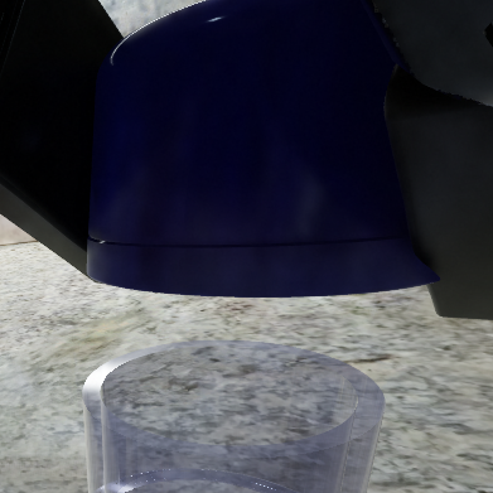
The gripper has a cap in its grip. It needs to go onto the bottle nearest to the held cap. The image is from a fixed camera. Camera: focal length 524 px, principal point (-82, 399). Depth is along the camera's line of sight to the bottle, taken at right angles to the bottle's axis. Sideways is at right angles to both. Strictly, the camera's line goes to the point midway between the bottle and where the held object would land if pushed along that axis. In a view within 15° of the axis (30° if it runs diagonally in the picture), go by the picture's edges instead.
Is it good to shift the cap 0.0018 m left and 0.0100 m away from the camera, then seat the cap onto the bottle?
No. That move goes the wrong way. Swing the cap's upper end 3.3° left and 6.6° toward the camera, pivoting on its leading end. Shift the cap 0.0018 m left and 0.0100 m toward the camera. Then slide it straight on.
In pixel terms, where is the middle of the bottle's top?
(215, 387)
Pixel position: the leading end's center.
(243, 268)
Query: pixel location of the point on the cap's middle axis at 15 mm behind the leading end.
(266, 105)
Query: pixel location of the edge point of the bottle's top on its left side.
(83, 382)
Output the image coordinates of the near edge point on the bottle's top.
(208, 457)
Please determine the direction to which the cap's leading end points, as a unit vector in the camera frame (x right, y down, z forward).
[0.08, 0.93, 0.36]
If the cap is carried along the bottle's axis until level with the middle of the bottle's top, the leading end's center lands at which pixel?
(237, 348)
